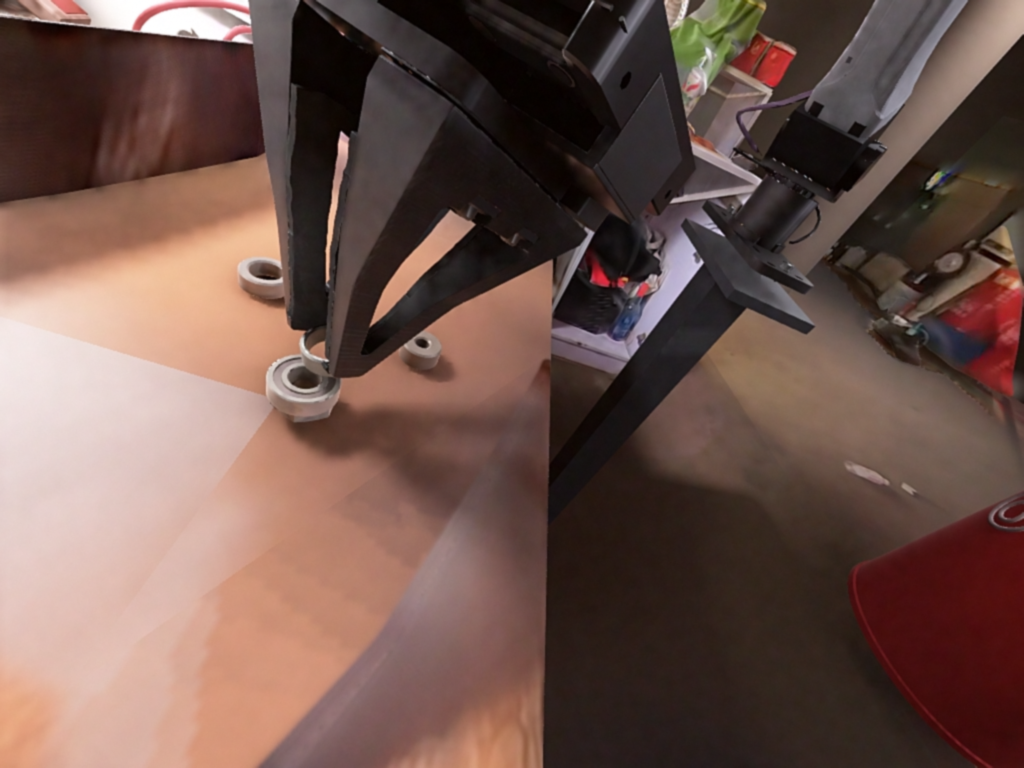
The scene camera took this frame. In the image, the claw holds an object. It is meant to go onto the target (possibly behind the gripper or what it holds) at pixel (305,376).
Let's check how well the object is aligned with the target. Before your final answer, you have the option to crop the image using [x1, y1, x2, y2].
[220, 260, 420, 460]
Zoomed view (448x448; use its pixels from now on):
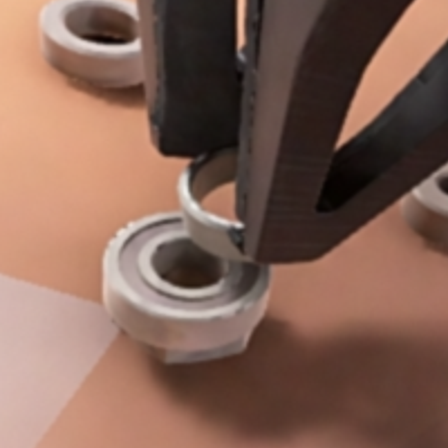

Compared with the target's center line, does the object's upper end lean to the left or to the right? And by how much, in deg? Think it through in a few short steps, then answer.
Bottom at (250, 217)
10 mm back along its center line: (246, 168)
If it were straight, that would be at (258, 165)
The difference has a component of 11.4 px to the left
At about 7.96 px/mm, that's 11.4 / 7.96 = 1.4 mm
Its upper end leans asin(1.4 / 10) = 8° that way, so its bottom points to the right
Answer: 8° left

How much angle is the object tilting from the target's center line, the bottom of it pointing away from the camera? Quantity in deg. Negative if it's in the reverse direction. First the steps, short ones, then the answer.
Bottom at (250, 217)
10 mm back along its center line: (246, 168)
If it were straight, that would be at (258, 165)
The difference has a component of 3.8 px nearer to the camera
At about 4.69 px/mm, that's 3.8 / 4.69 = 0.8 mm
Its upper end leans asin(0.8 / 10) = 5° that way, so its bottom points further from the camera
Answer: 5

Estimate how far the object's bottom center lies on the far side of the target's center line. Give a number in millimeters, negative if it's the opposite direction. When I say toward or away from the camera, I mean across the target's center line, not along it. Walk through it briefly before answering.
Bottom at (250, 217), target at (191, 261)
Gap along the axis ≈ 5.7 mm
Pushed straight on, it lands at (246, 245)
Its miss has a component of 22.0 px further from the camera
Scale that way ≈ 4.87 px/mm
Offset = 22.0 / 4.87 = 4.5 mm
Answer: 4.5
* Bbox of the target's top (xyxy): [104, 209, 273, 318]
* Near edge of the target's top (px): (183, 318)
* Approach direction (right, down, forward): [-0.38, 0.68, 0.62]
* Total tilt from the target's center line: 9°
